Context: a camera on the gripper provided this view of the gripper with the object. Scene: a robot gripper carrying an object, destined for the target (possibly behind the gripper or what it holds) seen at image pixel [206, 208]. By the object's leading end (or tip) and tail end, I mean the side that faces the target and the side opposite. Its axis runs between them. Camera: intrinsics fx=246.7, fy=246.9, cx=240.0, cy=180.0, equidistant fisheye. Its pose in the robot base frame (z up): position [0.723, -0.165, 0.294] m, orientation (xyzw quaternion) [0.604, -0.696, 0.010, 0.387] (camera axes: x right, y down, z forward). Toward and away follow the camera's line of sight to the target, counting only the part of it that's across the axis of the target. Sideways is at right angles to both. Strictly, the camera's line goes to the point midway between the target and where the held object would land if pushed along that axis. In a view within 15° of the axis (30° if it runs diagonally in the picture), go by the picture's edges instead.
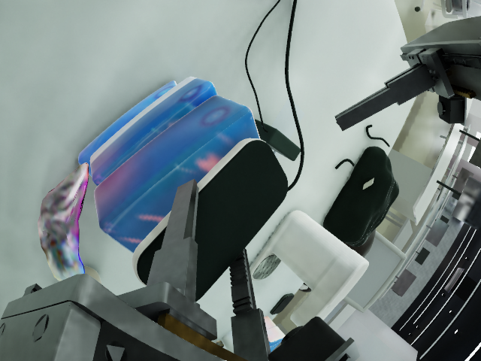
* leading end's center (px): (213, 219)
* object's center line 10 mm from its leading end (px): (221, 223)
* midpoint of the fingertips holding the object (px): (215, 223)
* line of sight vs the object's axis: 35°
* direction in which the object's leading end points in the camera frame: [-0.59, -0.16, 0.79]
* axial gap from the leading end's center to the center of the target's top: 20 mm
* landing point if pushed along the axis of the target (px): (200, 204)
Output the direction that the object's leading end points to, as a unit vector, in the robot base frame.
[-0.30, 0.07, -0.95]
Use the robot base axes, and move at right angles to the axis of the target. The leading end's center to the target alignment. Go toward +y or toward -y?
-y
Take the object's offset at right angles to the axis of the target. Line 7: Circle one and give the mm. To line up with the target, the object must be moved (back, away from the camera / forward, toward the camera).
Back, away from the camera, 8 mm
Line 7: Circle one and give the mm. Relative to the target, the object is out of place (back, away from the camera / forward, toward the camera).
Forward, toward the camera, 8 mm
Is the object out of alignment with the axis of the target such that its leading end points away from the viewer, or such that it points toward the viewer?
away
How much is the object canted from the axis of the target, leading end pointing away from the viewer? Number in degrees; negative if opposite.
14
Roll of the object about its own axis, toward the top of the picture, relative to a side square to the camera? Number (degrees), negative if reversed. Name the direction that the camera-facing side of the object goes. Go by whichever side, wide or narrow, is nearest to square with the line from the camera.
16
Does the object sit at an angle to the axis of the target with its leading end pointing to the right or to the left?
left
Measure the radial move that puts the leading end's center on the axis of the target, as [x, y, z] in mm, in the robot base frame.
[-6.0, -4.8, 0.0]
